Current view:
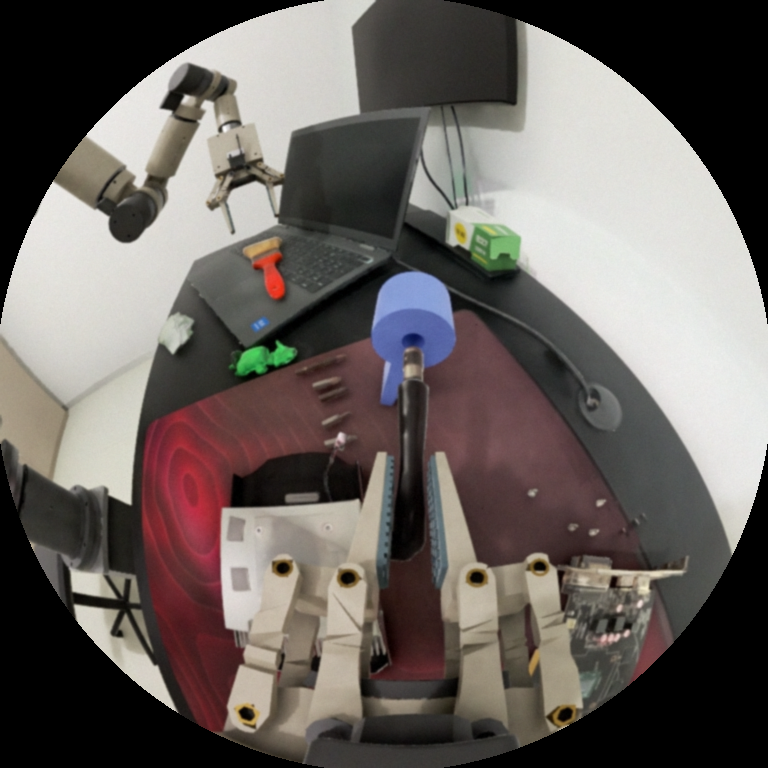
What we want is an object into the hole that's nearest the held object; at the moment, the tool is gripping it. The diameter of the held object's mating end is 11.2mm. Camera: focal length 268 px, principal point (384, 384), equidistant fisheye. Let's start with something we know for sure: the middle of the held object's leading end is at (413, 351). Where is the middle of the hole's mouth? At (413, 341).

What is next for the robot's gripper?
Swing the object's rear end 8 degrees towards the camera, pivoting on its leading end. Move the object 3.9 mm away from the camera. Then push it straight in.
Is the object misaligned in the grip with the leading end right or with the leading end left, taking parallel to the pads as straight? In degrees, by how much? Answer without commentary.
2 degrees right
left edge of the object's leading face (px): (403, 351)
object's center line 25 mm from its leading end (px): (412, 390)
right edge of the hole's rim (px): (424, 342)
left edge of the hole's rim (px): (401, 341)
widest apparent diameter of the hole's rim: 23 px
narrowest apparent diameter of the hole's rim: 17 px
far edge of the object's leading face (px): (413, 356)
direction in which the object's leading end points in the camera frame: [0.07, -0.88, 0.47]
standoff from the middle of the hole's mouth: 11.7 mm
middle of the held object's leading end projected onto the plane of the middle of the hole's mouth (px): (413, 337)
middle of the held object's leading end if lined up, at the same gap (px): (412, 355)
